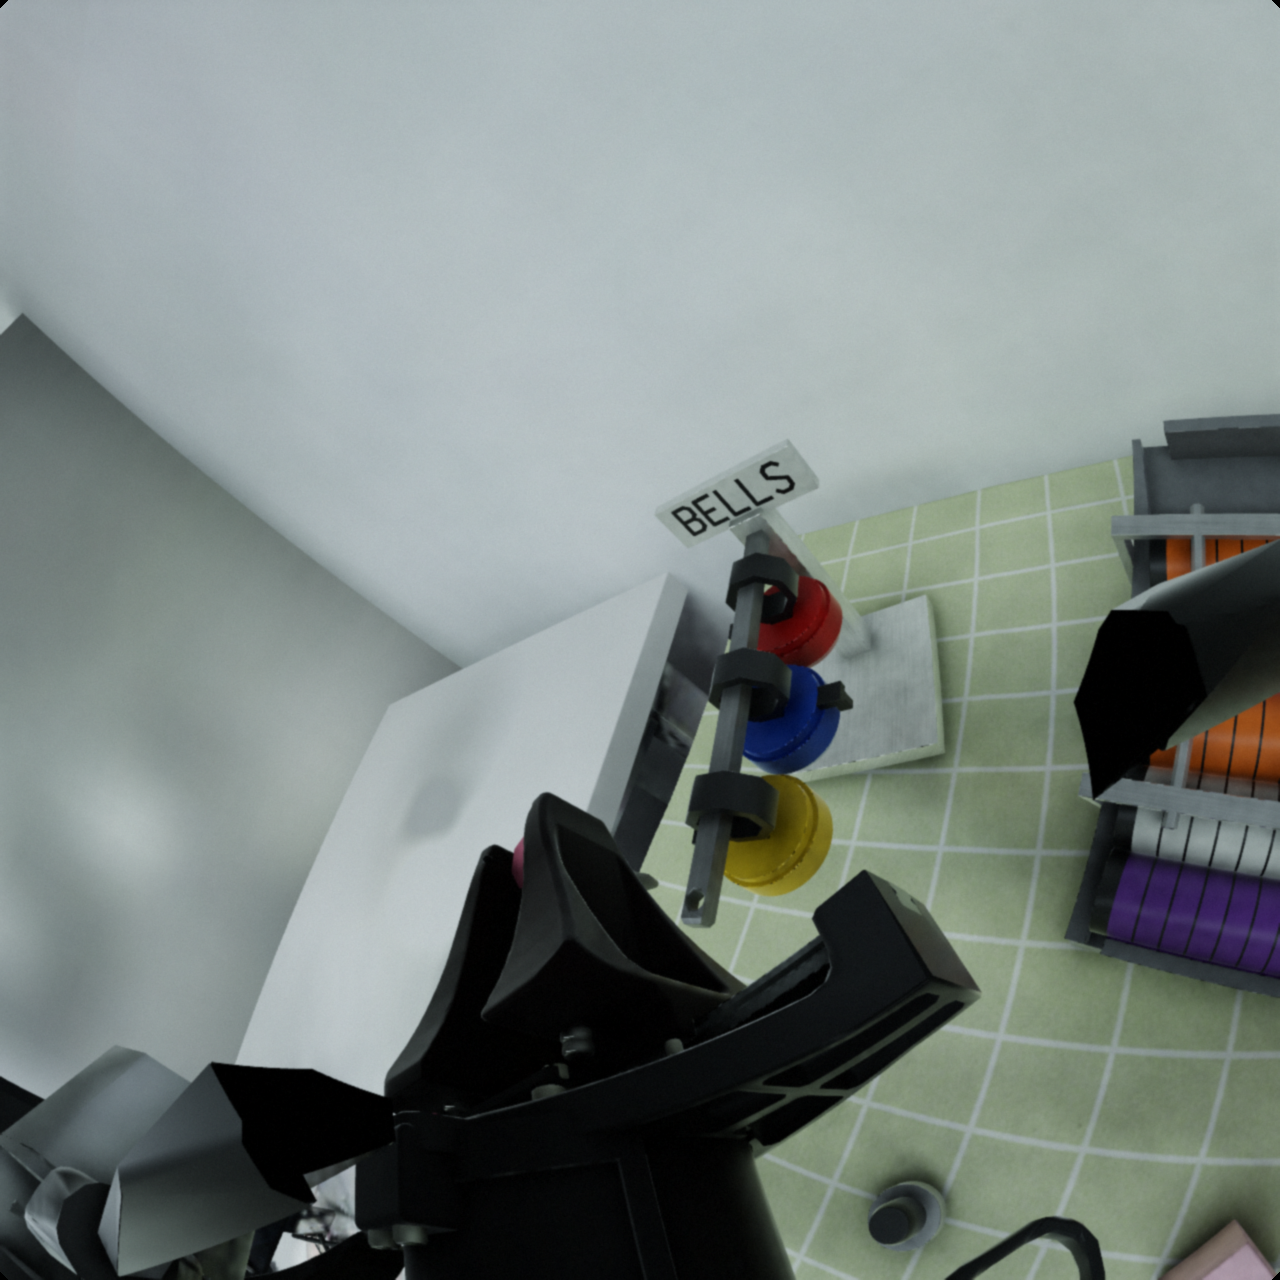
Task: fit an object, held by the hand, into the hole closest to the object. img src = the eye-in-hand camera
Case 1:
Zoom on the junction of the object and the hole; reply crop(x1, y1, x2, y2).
crop(640, 830, 740, 930)
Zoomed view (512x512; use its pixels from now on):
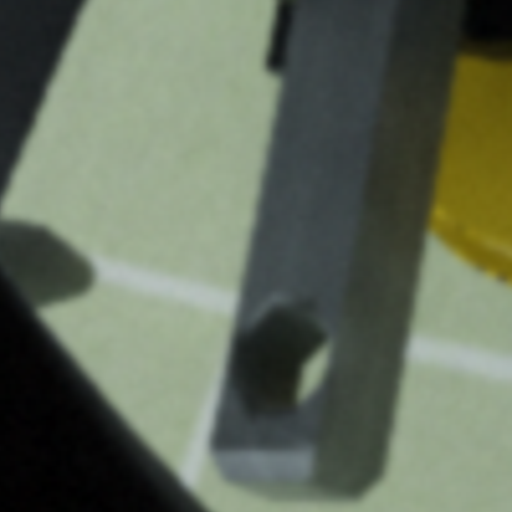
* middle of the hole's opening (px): [279, 356]
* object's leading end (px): [84, 276]
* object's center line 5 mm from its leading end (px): [27, 267]
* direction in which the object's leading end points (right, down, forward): [0.68, 0.38, 0.63]
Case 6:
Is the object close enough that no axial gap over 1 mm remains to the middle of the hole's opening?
no
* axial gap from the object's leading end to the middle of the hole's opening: 15.8 mm
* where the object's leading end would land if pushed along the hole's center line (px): [248, 354]
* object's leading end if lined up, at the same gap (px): [115, 279]
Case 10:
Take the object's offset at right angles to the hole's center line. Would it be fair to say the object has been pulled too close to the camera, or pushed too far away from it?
pushed
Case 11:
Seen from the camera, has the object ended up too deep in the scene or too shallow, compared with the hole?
Too deep
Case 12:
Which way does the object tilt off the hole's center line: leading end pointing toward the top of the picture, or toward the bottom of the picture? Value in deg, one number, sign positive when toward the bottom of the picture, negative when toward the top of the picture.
-11.1
